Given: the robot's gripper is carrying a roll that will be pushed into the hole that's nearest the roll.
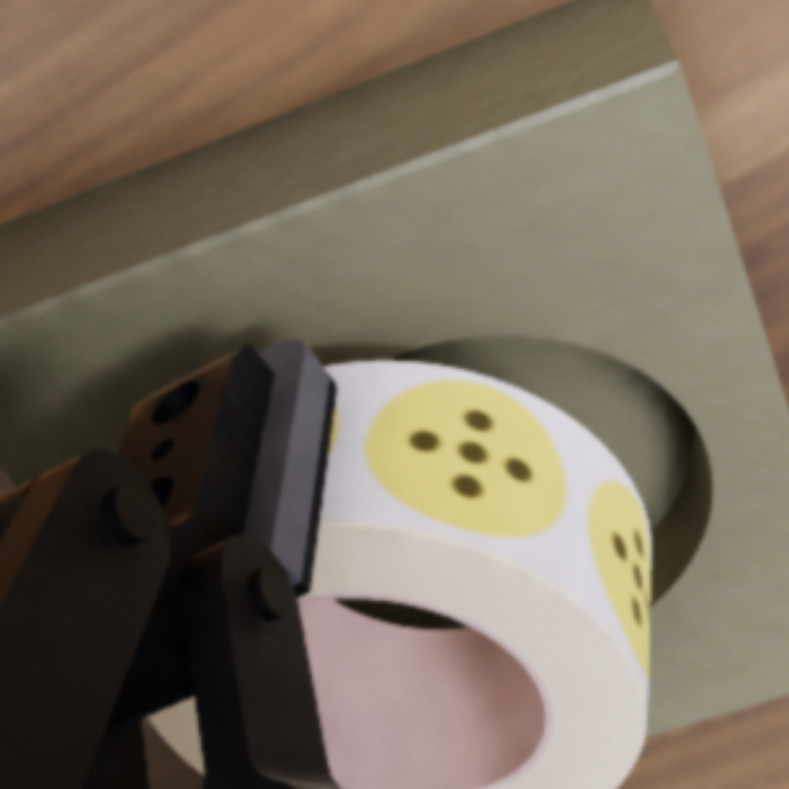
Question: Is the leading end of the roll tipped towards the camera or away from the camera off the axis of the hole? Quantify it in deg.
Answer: 3° towards
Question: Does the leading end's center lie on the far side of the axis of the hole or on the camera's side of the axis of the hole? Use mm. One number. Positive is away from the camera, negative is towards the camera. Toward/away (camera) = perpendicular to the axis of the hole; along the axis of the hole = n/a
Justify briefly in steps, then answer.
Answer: Leading end at (417, 536), hole at (489, 518)
Gap along the axis ≈ 13.0 mm
Pushed straight in, it lands at (413, 473)
Its miss has a component of 52.7 px towards the camera
Scale that way ≈ 5.05 px/mm
Offset = 52.7 / 5.05 = 10.4 mm
=> -10.4
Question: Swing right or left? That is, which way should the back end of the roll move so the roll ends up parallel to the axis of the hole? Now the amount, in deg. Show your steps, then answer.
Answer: Leading end at (417, 536)
20 mm back along its center line: (393, 655)
If it were straight, that would be at (424, 650)
The difference has a component of 32.0 px left
At about 8.04 px/mm, that's 32.0 / 8.04 = 4.0 mm
Its back end leans asin(4.0 / 20) = 12° that way, so its leading end points right
=> 12° right
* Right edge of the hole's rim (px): (712, 495)
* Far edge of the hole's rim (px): (501, 667)
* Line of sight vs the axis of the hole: 44°
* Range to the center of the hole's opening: 20.3 cm
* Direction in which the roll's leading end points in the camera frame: [0.12, -0.62, 0.77]
